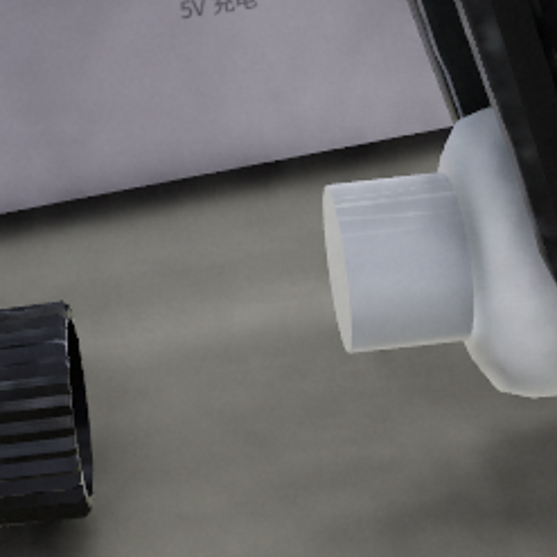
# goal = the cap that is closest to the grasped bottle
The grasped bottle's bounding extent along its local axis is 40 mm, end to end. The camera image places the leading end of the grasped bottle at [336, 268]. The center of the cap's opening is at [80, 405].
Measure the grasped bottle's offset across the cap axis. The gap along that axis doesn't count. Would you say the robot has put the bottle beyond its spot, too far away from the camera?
No
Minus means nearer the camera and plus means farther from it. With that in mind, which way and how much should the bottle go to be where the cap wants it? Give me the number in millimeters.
+3 mm
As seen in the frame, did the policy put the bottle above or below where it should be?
Above
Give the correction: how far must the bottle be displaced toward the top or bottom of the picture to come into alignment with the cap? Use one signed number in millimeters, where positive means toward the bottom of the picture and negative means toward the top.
+7 mm
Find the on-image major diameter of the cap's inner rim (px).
181 px
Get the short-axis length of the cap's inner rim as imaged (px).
15 px
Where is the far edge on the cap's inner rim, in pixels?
[86, 401]
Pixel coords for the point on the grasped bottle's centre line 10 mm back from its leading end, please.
[478, 252]
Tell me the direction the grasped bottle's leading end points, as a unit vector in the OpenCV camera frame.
[-0.99, 0.12, 0.05]
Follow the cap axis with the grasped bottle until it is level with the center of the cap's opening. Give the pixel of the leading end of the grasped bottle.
[64, 303]
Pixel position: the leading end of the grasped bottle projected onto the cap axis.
[347, 372]
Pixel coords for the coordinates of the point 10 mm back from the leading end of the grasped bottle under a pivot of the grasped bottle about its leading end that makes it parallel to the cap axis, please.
[478, 250]
